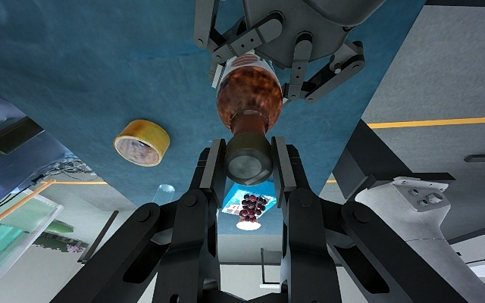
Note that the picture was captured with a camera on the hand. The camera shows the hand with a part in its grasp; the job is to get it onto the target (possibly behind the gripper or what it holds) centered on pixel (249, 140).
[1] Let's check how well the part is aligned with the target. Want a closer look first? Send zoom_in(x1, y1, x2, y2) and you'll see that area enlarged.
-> zoom_in(210, 100, 310, 200)
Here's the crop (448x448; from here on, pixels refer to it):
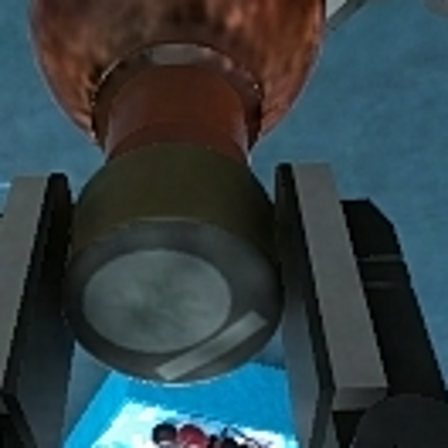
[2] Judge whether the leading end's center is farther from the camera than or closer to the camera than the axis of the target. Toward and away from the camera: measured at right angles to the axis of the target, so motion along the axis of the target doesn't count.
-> Closer
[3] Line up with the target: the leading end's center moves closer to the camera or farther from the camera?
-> Farther
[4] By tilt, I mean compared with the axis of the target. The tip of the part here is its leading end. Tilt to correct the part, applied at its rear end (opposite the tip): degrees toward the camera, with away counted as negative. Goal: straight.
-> -10.0°
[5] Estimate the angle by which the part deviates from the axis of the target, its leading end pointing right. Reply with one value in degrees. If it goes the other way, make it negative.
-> 0.8
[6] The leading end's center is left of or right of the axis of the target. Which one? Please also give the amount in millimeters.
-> 0.5 mm left
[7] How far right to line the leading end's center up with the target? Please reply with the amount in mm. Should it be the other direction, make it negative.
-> 0.5
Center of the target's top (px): (176, 181)
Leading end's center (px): (173, 232)
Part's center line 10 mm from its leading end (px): (172, 274)
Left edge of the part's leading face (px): (72, 232)
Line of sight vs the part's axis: 35.2 deg
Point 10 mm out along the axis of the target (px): (177, 222)
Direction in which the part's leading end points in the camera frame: [0.04, -0.57, 0.82]
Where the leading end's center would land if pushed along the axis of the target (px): (173, 169)
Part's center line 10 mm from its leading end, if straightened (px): (173, 283)
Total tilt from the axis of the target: 10.0 deg
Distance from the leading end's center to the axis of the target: 2.6 mm
